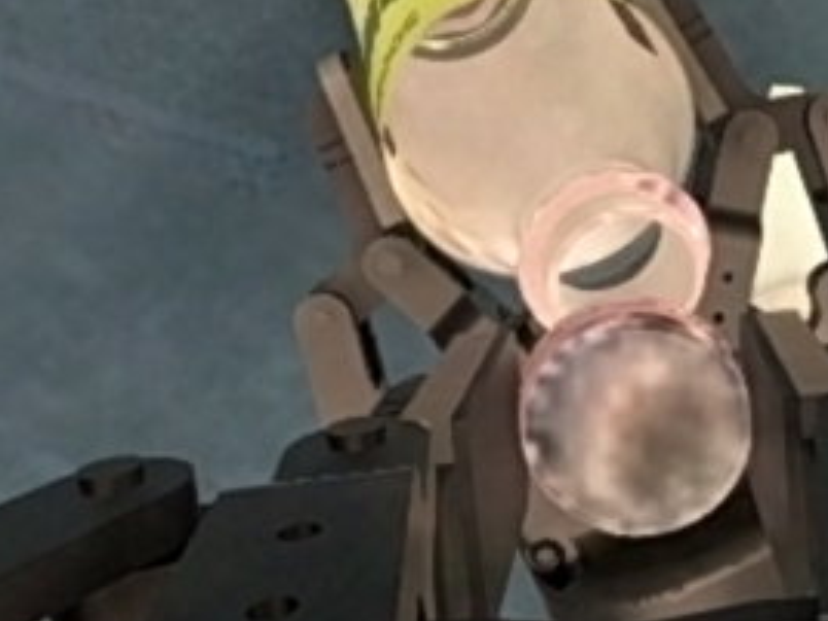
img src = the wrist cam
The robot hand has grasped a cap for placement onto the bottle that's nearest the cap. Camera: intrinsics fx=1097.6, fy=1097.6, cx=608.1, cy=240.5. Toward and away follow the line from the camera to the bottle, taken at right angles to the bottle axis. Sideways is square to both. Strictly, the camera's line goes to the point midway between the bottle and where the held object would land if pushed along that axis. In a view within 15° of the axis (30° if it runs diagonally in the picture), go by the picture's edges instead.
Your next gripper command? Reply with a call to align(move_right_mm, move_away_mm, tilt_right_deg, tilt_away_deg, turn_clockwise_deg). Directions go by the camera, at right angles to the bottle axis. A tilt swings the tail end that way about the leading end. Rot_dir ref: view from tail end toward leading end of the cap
align(6.3, 3.0, 6, 20, 0)
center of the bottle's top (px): [627, 282]
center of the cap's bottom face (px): [632, 405]
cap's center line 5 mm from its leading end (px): [632, 418]
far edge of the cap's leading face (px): [672, 505]
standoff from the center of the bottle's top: 33.1 mm
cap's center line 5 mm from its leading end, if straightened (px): [641, 428]
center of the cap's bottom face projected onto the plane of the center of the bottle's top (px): [582, 283]
